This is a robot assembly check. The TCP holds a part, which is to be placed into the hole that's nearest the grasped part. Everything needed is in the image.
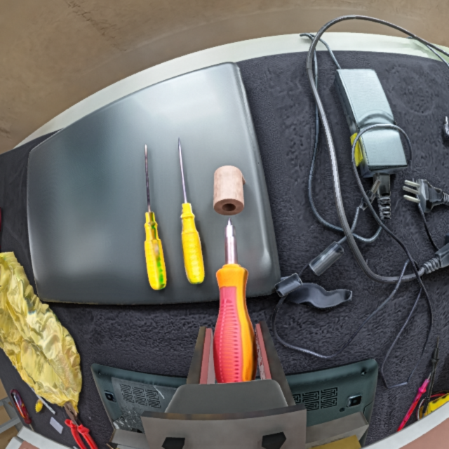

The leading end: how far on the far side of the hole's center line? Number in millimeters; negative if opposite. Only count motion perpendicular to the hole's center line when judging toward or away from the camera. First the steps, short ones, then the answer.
Leading end at (229, 217), hole at (228, 207)
Gap along the axis ≈ 5.5 mm
Pushed straight in, it lands at (229, 210)
Its miss has a component of 3.0 px away from the camera
Scale that way ≈ 0.8 px/mm
Offset = 3.0 / 0.8 = 3.8 mm
So: 3.8
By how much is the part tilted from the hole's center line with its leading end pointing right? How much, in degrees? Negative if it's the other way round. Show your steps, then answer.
Leading end at (229, 217)
50 mm back along its center line: (232, 290)
If it were straight, that would be at (231, 290)
The difference has a component of 1.7 px right
At about 1.69 px/mm, that's 1.7 / 1.69 = 1.0 mm
Its rear end leans asin(1.0 / 50) = 1° that way, so its leading end points left
So: -1
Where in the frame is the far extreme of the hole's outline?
(228, 211)
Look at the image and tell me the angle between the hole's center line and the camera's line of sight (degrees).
56
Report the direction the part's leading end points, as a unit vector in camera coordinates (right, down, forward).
[-0.03, -0.88, 0.48]
